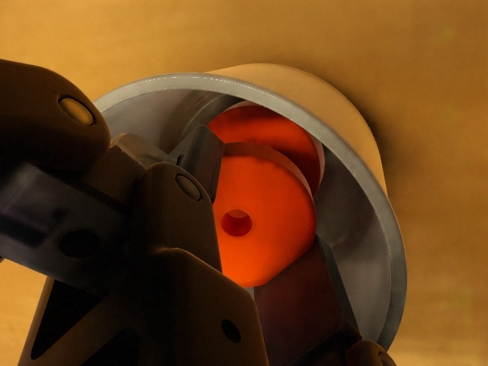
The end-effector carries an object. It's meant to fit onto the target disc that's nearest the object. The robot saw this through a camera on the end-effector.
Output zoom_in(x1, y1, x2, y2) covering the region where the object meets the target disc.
zoom_in(150, 60, 400, 310)
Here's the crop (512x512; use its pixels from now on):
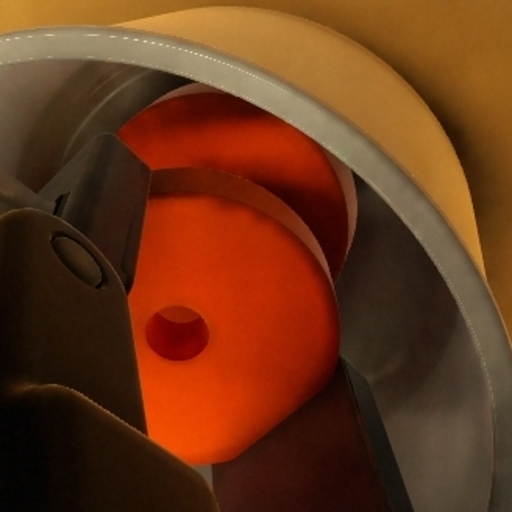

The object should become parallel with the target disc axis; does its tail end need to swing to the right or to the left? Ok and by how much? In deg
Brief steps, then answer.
Leading end at (187, 301)
10 mm back along its center line: (185, 340)
If it were straight, that would be at (163, 337)
The difference has a component of 22.1 px to the right
At about 8.15 px/mm, that's 22.1 / 8.15 = 2.7 mm
Its tail end leans asin(2.7 / 10) = 16° that way, so its leading end points to the left
Final answer: left, 16°

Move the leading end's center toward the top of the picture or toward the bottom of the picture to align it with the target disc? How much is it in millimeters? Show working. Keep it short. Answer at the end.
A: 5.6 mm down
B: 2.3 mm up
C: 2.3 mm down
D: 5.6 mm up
Leading end at (187, 301), target disc at (213, 225)
Gap along the axis ≈ 13.1 mm
Pushed straight on, it lands at (215, 262)
Its miss has a component of 37.2 px toward the bottom of the picture
Scale that way ≈ 6.67 px/mm
Offset = 37.2 / 6.67 = 5.6 mm
Final answer: D

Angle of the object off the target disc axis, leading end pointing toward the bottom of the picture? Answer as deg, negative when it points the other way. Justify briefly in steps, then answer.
Leading end at (187, 301)
10 mm back along its center line: (185, 340)
If it were straight, that would be at (163, 337)
The difference has a component of 1.4 px toward the bottom of the picture
At about 7.5 px/mm, that's 1.4 / 7.5 = 0.2 mm
Its tail end leans asin(0.2 / 10) = 1° that way, so its leading end points toward the top of the picture
Final answer: -1
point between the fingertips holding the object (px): (186, 309)
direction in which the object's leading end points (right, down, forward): [0.02, -0.40, 0.91]
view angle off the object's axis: 27°
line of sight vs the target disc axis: 26°
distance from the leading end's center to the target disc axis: 5.6 mm
